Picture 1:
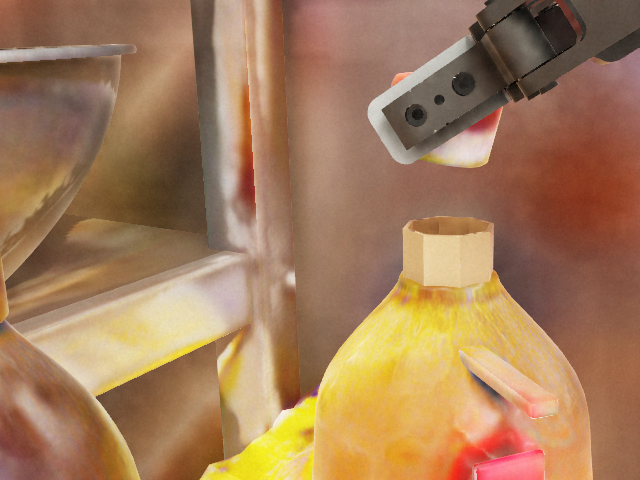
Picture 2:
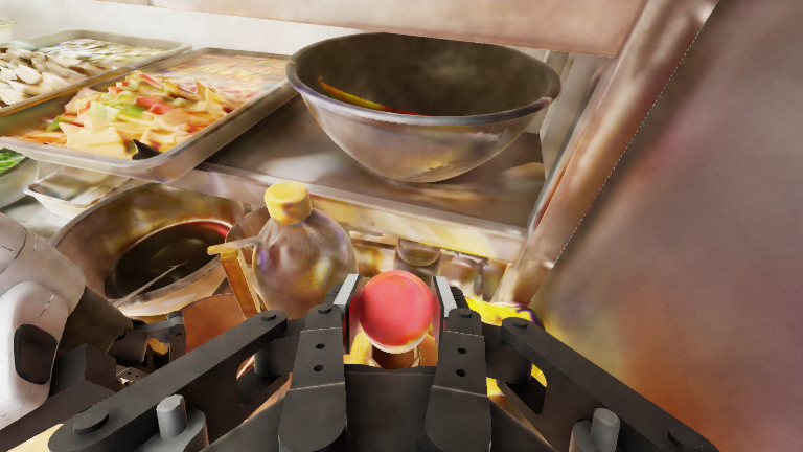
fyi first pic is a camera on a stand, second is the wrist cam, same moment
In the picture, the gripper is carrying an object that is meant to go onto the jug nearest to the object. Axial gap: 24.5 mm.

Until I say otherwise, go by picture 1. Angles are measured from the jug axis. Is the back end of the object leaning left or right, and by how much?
Right, 14°

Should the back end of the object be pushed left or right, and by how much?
Left, 14°

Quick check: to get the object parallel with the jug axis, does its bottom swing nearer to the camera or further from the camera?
nearer

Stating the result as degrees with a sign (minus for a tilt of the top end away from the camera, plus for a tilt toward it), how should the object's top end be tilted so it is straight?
-4°

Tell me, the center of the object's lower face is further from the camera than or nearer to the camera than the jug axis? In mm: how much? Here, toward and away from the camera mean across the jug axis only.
further, 1 mm
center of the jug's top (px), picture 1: [448, 225]
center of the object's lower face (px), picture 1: [432, 151]
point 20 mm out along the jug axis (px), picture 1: [448, 165]
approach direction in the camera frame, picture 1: [0.04, 0.97, 0.25]
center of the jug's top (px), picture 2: [394, 347]
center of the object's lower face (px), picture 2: [395, 316]
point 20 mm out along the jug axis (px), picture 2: [394, 330]
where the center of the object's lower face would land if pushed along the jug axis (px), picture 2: [394, 338]
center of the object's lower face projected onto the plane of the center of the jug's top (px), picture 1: [432, 224]

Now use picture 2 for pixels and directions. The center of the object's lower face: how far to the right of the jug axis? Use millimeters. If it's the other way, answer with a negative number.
0
